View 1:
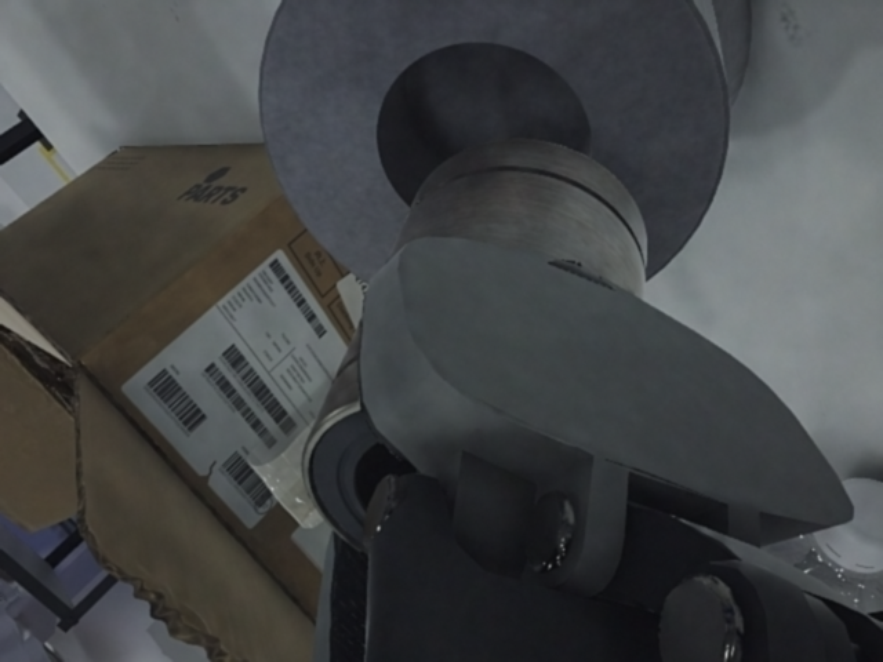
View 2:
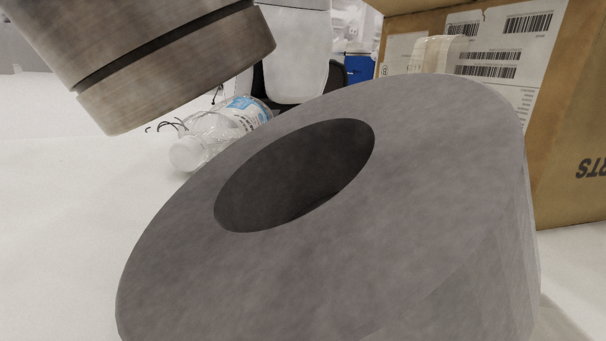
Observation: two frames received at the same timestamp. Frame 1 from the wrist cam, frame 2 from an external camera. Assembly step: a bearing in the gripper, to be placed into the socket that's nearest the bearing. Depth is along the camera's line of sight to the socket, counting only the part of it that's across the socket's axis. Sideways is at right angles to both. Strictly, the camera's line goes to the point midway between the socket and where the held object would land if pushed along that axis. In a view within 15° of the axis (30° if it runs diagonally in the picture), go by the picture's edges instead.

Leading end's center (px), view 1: (524, 244)
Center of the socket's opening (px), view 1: (482, 149)
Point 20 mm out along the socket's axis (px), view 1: (468, 192)
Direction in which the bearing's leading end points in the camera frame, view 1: [0.22, -0.66, 0.72]
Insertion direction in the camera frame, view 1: [0.19, -0.65, 0.73]
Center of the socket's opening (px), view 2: (289, 166)
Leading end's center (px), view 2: (196, 88)
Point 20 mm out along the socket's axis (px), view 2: (255, 108)
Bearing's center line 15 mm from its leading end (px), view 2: (163, 35)
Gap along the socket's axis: 31.2 mm
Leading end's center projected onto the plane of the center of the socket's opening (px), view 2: (253, 173)
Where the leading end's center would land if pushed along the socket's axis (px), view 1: (539, 172)
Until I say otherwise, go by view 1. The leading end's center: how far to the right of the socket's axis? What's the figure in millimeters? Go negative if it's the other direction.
15.0
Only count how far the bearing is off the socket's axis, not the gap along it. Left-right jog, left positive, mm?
15.0 mm
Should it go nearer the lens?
Yes
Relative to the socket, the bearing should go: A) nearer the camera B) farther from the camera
A
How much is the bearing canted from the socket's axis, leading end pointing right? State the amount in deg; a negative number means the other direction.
1
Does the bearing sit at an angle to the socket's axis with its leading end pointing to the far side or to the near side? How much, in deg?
Near side, 1 degree
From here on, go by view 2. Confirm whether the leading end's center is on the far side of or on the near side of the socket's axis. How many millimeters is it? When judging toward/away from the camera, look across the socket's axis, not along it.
Far side, 10.4 mm
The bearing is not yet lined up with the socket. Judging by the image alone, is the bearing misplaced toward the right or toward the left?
Toward the left
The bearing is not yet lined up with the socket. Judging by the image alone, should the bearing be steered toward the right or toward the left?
Toward the right
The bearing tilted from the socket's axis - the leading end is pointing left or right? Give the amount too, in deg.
Left, 2 degrees
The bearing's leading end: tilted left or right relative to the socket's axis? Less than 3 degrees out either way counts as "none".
none
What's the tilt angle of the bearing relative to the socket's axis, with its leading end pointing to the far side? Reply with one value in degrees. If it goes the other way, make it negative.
0
